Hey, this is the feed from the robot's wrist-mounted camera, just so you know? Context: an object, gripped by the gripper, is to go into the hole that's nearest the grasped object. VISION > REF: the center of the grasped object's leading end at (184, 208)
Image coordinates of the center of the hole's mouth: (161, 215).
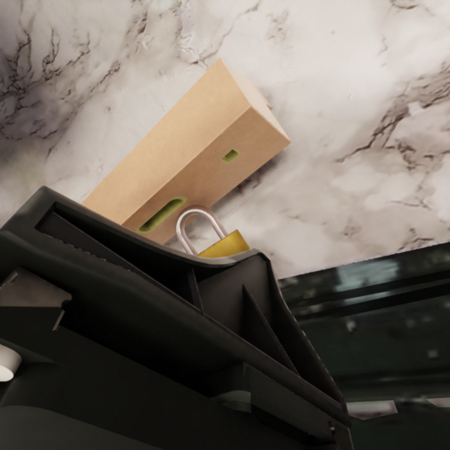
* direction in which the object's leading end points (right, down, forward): [-0.55, -0.83, 0.01]
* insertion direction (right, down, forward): [-0.43, -0.83, 0.35]
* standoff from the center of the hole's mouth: 0 mm
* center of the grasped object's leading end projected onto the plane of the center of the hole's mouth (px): (184, 208)
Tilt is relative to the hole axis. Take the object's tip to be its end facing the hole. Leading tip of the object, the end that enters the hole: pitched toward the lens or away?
Toward the lens
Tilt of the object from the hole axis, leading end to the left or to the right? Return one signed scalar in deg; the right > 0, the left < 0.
-9
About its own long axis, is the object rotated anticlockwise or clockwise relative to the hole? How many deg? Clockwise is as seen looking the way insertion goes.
7° clockwise
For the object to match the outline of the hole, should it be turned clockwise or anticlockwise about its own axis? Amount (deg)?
7° anticlockwise
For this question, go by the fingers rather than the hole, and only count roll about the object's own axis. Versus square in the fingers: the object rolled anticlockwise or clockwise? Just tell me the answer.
clockwise
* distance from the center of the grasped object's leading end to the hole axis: 13 mm
